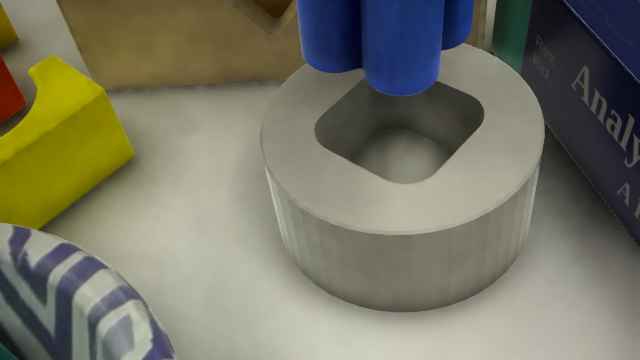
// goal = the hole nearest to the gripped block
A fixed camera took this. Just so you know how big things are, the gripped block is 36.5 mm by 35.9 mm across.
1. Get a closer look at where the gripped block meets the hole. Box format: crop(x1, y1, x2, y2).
crop(210, 0, 510, 300)
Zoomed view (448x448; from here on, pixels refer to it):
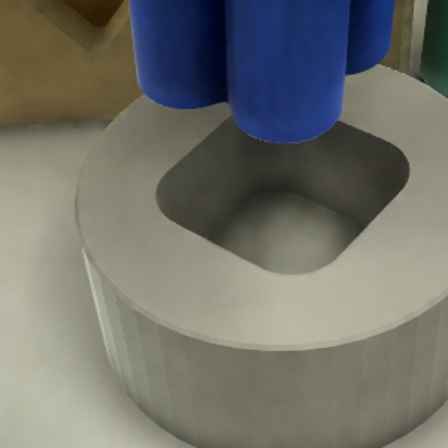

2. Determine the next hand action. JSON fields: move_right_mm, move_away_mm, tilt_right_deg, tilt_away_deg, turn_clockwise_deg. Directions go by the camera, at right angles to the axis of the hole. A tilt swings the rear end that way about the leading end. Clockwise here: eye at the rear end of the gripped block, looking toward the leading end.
{"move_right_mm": 2.1, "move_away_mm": -9.7, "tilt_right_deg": -2, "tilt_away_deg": 1, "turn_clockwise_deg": 8}

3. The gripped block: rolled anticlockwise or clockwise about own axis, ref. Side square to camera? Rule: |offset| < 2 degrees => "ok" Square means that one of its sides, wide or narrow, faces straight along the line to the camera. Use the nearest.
Clockwise

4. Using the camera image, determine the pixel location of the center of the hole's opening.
[282, 180]

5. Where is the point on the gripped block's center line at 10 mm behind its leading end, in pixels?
[264, 10]

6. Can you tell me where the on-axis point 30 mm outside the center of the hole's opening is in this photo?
[276, 42]

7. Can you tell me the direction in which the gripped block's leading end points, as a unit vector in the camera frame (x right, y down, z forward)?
[0.07, 0.65, 0.76]

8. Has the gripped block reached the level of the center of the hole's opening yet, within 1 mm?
No

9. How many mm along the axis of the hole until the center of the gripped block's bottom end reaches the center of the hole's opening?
19.3 mm

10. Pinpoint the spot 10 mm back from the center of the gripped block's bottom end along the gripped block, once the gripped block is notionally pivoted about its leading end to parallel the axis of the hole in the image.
[261, 9]
